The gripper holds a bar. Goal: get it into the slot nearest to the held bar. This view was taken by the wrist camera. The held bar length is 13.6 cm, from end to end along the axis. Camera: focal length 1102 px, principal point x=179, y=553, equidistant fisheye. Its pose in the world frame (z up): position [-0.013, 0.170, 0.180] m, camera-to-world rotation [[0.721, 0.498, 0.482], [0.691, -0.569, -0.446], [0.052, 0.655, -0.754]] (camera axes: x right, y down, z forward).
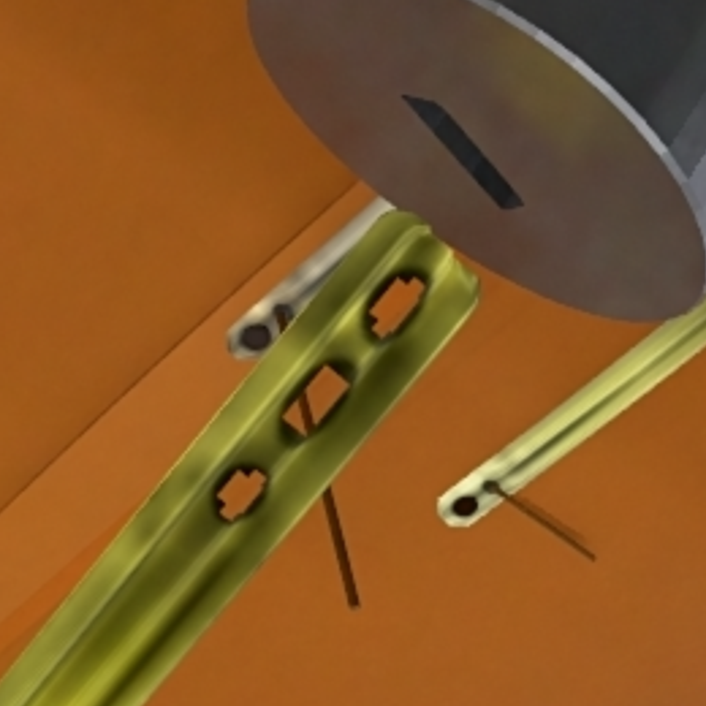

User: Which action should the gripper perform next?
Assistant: Swing the bar's back end 4 degrees right and 8 degrees to the near side, pivoting on its leading end. Move the bar 3.4 mm left and 4.4 mm to the far side. Then guide it straight in.
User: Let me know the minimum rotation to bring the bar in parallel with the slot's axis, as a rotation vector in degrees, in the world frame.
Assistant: [-9, 0, 0]
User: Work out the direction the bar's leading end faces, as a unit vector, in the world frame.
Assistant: [-0.01, 0.94, -0.33]
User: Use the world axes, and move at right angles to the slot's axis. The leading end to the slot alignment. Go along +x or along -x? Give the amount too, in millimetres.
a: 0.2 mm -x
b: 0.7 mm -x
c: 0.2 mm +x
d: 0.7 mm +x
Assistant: b
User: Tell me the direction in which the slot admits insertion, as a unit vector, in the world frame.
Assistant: [0.00, 0.88, -0.48]
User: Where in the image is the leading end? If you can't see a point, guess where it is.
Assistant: x=447, y=247
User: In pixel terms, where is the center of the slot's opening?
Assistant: x=468, y=154
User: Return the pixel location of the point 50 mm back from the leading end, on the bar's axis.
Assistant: x=93, y=674
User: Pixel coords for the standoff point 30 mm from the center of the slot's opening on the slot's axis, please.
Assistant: x=286, y=407
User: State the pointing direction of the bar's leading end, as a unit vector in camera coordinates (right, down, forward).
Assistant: [0.63, -0.76, -0.18]
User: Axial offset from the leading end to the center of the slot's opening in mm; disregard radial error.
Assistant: 10.5 mm
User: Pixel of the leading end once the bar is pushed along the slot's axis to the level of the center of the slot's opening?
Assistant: x=509, y=160
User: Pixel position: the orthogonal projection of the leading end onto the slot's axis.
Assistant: x=407, y=238
